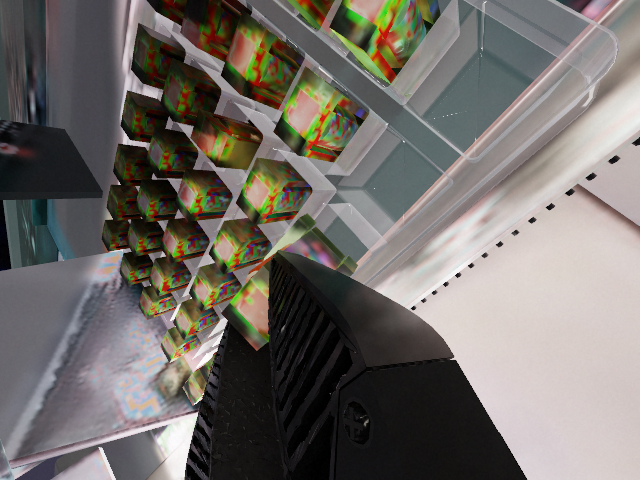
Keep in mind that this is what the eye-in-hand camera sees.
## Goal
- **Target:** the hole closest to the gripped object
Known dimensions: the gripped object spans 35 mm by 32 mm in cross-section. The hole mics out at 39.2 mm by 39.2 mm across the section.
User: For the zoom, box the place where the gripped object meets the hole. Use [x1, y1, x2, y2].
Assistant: [190, 130, 470, 410]
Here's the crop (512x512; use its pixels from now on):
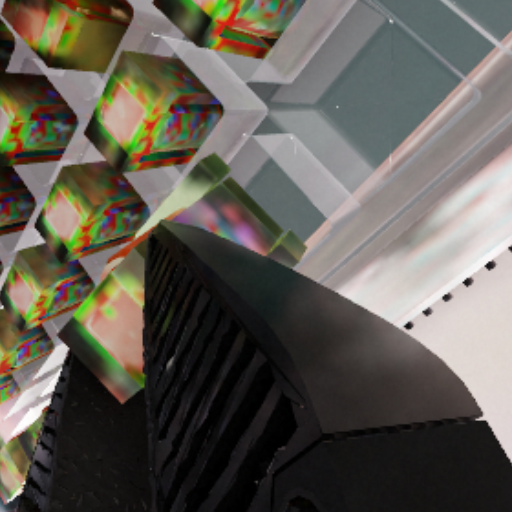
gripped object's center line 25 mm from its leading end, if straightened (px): (175, 250)
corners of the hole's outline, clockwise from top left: (244, 128), (337, 229), (252, 307), (177, 215)
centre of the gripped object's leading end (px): (231, 228)
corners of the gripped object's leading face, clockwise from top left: (220, 160), (298, 240), (240, 289), (169, 216)
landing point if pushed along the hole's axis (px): (249, 220)
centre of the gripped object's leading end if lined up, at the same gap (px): (229, 228)

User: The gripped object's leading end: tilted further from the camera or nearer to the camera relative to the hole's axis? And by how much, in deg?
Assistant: 6.0° further

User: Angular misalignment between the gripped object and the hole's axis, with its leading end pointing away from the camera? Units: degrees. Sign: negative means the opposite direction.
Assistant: 6.0

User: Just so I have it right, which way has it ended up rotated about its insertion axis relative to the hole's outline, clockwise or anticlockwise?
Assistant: Clockwise

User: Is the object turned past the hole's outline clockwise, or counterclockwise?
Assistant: clockwise

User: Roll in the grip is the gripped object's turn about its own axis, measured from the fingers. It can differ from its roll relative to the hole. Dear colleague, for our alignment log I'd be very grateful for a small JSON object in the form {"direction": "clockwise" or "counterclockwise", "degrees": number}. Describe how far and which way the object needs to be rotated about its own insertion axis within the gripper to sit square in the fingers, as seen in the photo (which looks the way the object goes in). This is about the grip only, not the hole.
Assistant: {"direction": "counterclockwise", "degrees": 4.5}

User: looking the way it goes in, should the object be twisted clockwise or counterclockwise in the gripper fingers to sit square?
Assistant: counterclockwise
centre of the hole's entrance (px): (248, 221)

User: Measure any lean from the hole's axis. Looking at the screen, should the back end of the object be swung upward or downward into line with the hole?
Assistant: upward
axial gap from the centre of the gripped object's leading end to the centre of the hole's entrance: 10.6 mm

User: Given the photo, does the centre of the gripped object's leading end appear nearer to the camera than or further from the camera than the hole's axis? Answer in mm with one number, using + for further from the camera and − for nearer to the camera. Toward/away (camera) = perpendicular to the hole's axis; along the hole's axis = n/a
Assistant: -0.5
